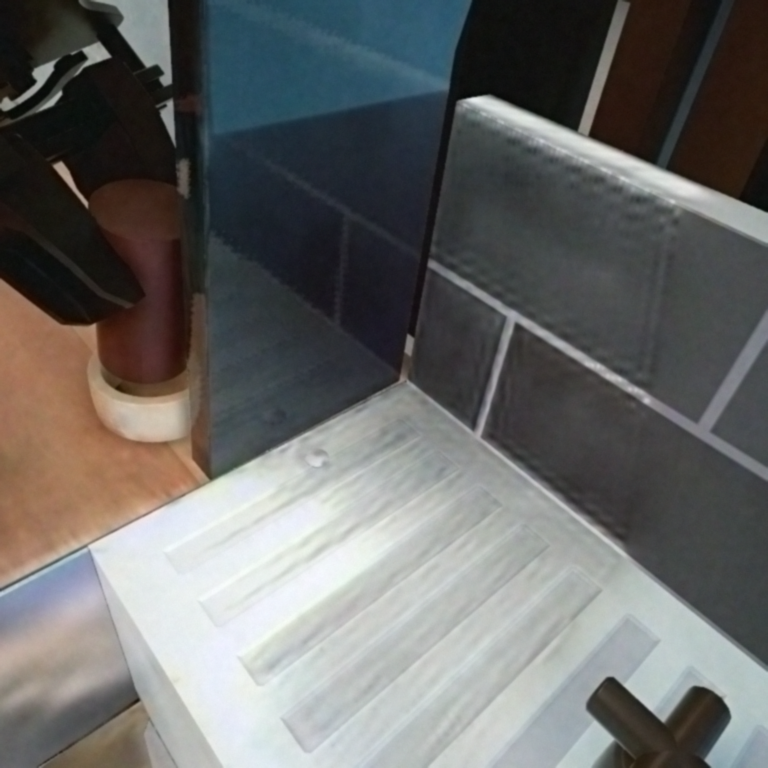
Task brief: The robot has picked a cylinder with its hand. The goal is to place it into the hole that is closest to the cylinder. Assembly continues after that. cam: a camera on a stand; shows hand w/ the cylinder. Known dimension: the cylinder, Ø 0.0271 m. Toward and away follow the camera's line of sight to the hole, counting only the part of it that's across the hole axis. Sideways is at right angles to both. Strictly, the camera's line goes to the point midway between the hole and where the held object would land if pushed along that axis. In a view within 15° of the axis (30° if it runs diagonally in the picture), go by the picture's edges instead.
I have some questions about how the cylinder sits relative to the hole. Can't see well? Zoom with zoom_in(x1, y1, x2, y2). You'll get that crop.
zoom_in(0, 150, 400, 550)
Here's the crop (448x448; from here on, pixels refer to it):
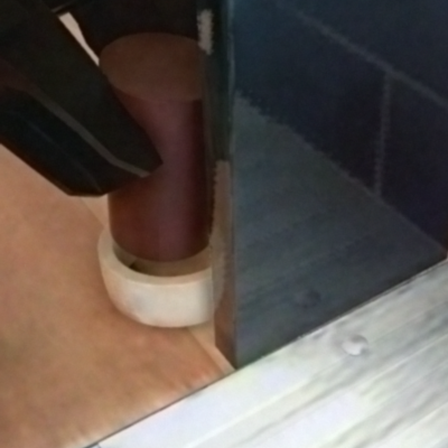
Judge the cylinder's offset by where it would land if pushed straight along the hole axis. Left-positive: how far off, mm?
2.6 mm
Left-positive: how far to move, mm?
-2.6 mm
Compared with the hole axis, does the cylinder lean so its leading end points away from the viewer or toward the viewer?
Away
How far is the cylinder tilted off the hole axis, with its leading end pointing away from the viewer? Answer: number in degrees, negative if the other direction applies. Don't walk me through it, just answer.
7.8
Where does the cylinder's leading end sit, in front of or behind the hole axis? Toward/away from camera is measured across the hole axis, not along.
In front
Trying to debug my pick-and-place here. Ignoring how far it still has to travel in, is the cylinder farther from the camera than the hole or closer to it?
Closer
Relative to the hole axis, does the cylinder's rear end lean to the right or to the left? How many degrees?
Right, 6.8°
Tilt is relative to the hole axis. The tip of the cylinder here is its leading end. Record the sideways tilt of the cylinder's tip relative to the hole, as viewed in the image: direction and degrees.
Left, 6.8°
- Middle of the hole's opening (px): (175, 236)
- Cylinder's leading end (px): (163, 225)
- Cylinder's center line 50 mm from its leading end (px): (165, 68)
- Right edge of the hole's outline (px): (235, 228)
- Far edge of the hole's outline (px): (169, 201)
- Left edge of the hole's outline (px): (112, 244)
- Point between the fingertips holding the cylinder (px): (179, 147)
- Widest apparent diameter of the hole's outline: 124 px
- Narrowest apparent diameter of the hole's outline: 73 px
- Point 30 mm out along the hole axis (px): (161, 144)
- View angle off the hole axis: 51.3°
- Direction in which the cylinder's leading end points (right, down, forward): [-0.27, 0.67, 0.69]
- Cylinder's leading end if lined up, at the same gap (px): (173, 219)
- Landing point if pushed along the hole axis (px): (166, 242)
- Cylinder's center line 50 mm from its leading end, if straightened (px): (134, 52)
